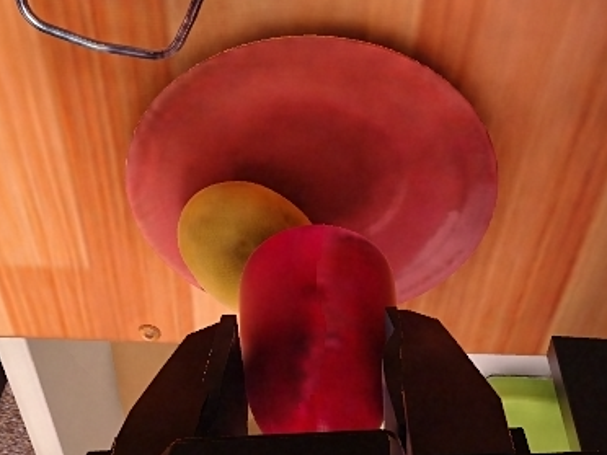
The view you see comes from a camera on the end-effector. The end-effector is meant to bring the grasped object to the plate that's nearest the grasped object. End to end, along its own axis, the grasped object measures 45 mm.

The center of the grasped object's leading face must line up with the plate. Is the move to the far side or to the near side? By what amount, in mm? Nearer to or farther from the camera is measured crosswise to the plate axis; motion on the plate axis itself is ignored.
near side, 4.1 mm
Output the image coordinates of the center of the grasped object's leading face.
(321, 284)
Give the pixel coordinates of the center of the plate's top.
(313, 193)
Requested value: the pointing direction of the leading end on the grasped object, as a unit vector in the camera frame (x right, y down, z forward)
[-0.03, -0.63, 0.77]
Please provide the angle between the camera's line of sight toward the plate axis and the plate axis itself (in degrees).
42°
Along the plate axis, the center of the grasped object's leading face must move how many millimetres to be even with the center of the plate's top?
28.1 mm
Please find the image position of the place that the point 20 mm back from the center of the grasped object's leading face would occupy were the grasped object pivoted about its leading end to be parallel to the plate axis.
(319, 352)
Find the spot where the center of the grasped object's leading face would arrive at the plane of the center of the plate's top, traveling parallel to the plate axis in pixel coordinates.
(322, 205)
